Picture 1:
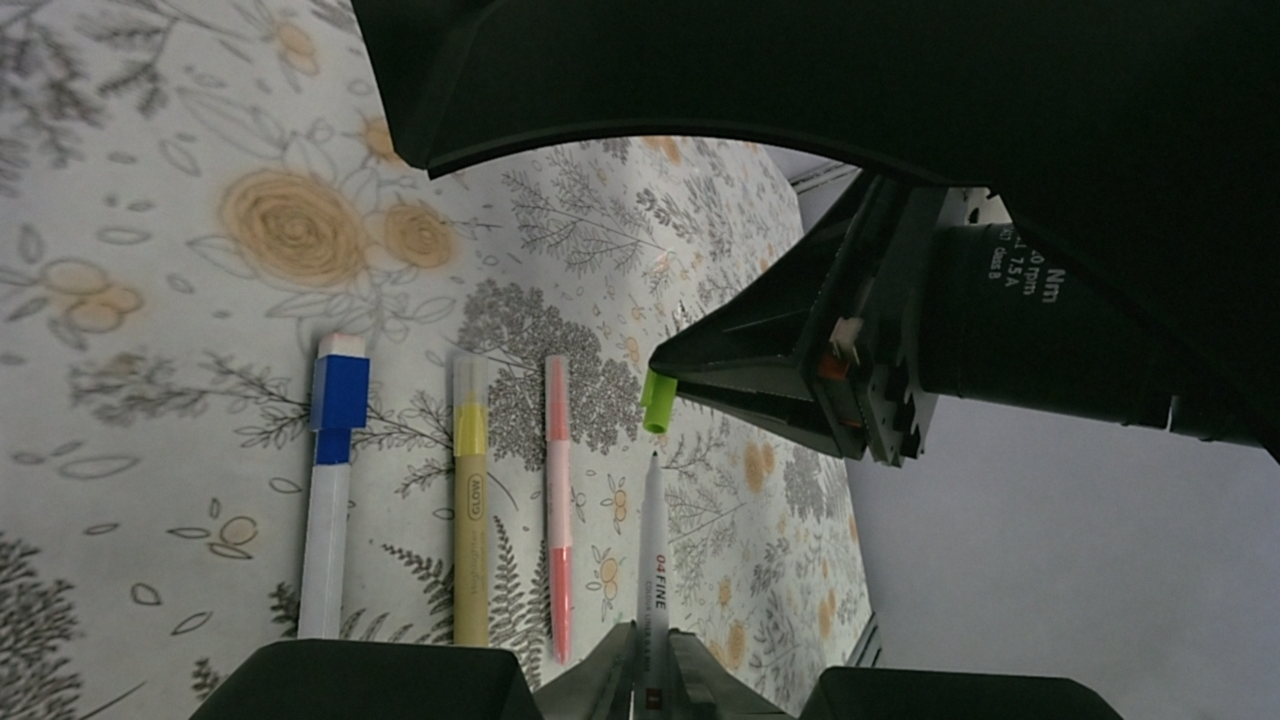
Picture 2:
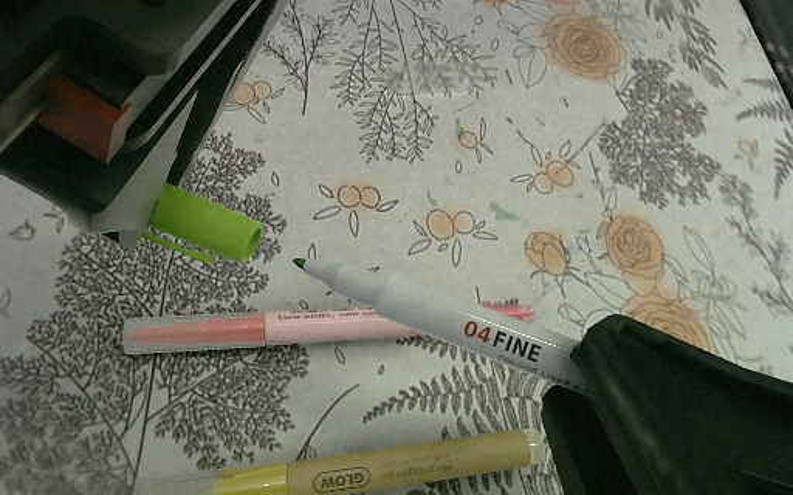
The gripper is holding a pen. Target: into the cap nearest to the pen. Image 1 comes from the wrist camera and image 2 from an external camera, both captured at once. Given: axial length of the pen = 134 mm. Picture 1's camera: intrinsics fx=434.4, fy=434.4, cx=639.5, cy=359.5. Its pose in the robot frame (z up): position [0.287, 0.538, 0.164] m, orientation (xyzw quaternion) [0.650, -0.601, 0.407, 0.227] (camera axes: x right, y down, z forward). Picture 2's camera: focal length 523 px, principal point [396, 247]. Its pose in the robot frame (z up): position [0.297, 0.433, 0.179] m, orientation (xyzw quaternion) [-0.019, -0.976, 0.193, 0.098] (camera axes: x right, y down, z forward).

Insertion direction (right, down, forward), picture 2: [-0.92, -0.39, -0.02]
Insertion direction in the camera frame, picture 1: [0.21, -0.80, 0.56]
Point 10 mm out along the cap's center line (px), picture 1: [650, 449]
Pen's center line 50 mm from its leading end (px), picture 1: [653, 580]
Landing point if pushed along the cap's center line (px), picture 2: [249, 241]
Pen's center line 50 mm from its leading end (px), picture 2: [494, 335]
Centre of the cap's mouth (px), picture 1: [654, 428]
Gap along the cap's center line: 11.2 mm
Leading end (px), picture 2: [293, 260]

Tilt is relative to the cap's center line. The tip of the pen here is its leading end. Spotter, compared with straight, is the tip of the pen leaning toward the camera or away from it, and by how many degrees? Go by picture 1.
Away from the camera, 10°

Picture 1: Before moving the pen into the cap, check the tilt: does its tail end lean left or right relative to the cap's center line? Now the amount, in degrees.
Right, 9 deg

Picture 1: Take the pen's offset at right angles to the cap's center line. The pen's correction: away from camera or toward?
Away from the camera.
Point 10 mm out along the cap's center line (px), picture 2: [290, 259]
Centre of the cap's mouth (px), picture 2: [252, 243]
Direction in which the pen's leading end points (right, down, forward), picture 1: [0.04, -0.71, 0.70]
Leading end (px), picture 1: [655, 450]
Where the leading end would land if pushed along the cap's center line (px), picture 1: [660, 426]
